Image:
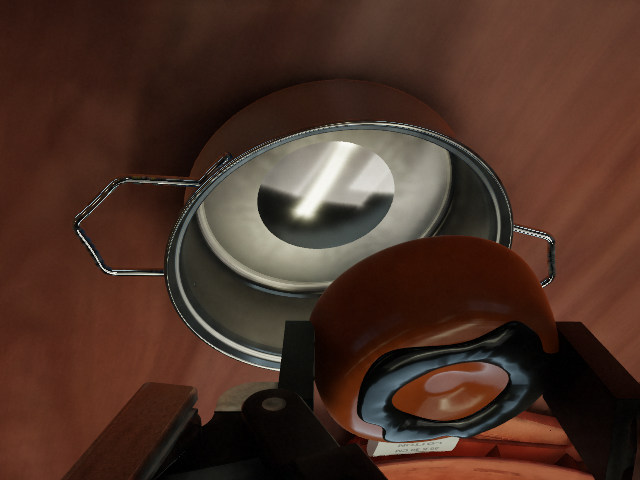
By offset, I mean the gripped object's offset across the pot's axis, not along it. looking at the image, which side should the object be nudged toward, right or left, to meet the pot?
left
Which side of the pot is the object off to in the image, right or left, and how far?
Right, 16.9 mm
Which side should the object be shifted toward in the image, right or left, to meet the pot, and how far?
Left, 16.9 mm
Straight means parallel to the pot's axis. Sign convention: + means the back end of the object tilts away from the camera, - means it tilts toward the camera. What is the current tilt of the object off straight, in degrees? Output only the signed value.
+4
